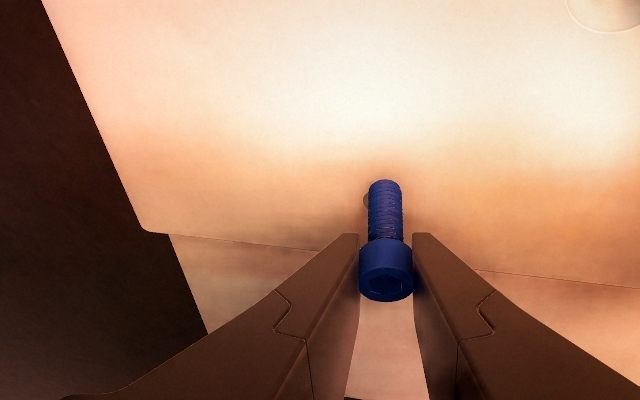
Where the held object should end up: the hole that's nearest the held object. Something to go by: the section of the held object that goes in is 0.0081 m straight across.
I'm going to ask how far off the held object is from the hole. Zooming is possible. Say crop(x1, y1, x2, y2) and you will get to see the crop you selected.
crop(290, 70, 490, 270)
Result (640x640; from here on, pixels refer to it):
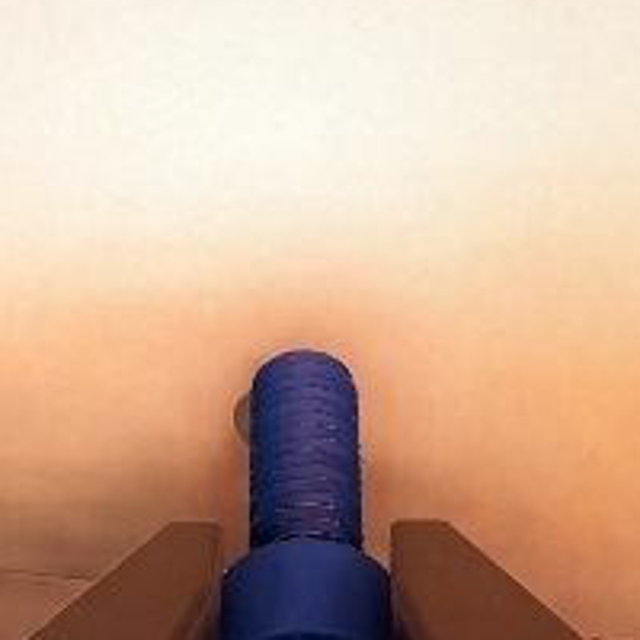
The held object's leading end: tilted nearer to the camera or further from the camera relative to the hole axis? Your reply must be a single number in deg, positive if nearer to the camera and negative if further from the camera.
-1
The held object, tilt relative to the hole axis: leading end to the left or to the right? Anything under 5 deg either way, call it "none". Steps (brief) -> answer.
Leading end at [304, 388]
20 mm back along its center line: [306, 590]
If it were straight, that would be at [258, 585]
The difference has a component of 47.9 px to the right
At about 14.45 px/mm, that's 47.9 / 14.45 = 3.3 mm
Its back end leans asin(3.3 / 20) = 9° that way, so its leading end points to the left
Answer: left
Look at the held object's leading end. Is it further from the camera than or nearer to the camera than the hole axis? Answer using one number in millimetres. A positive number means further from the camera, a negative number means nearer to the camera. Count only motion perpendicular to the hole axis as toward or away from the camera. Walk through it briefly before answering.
Leading end at [304, 388], hole at [289, 425]
Gap along the axis ≈ 2.7 mm
Pushed straight in, it lands at [309, 364]
Its miss has a component of 64.4 px nearer to the camera
Scale that way ≈ 8.96 px/mm
Offset = 64.4 / 8.96 = 7.2 mm
Answer: -7.2
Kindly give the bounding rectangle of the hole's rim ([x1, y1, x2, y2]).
[235, 385, 344, 465]
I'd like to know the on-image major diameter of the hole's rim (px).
112 px
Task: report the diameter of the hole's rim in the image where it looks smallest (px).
78 px
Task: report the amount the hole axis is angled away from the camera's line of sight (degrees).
46 deg
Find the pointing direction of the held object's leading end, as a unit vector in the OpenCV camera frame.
[0.07, -0.71, 0.70]
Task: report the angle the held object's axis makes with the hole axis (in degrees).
10 deg
